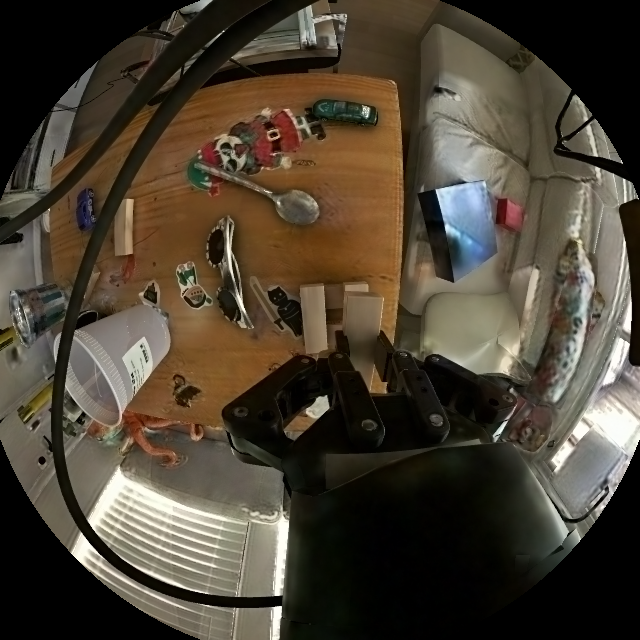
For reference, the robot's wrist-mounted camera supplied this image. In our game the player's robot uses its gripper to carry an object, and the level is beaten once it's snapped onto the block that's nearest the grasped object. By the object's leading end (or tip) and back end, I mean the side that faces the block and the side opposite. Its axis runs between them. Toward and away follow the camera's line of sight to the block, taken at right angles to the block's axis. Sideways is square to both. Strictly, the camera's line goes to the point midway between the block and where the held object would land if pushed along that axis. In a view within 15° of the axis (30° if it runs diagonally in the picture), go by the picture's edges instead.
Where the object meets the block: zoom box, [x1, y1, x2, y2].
[270, 260, 450, 440]
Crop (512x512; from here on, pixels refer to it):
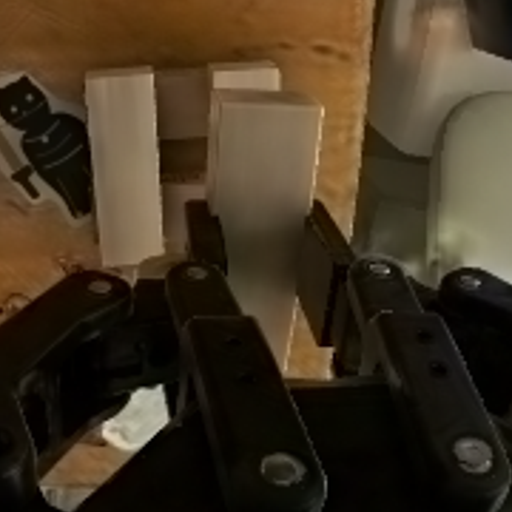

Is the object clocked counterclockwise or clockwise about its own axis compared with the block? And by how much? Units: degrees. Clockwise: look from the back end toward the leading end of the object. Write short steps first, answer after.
Across its leading end, its midline runs from (202, 226) to (293, 228)
Matched to the block, that would run from (202, 230) to (293, 224)
So it's rolled about 5° clockwise
=> 5 deg clockwise

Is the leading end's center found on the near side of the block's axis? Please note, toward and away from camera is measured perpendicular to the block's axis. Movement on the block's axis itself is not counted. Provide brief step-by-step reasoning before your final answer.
Leading end at (248, 227), block at (247, 168)
Gap along the axis ≈ 74.1 mm
Pushed straight on, it lands at (213, 140)
Its miss has a component of 38.8 px to the near side
Scale that way ≈ 2.52 px/mm
Offset = 38.8 / 2.52 = 15.4 mm
=> Yes

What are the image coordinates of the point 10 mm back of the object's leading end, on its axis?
(254, 244)

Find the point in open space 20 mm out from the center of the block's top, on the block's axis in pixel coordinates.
(256, 188)
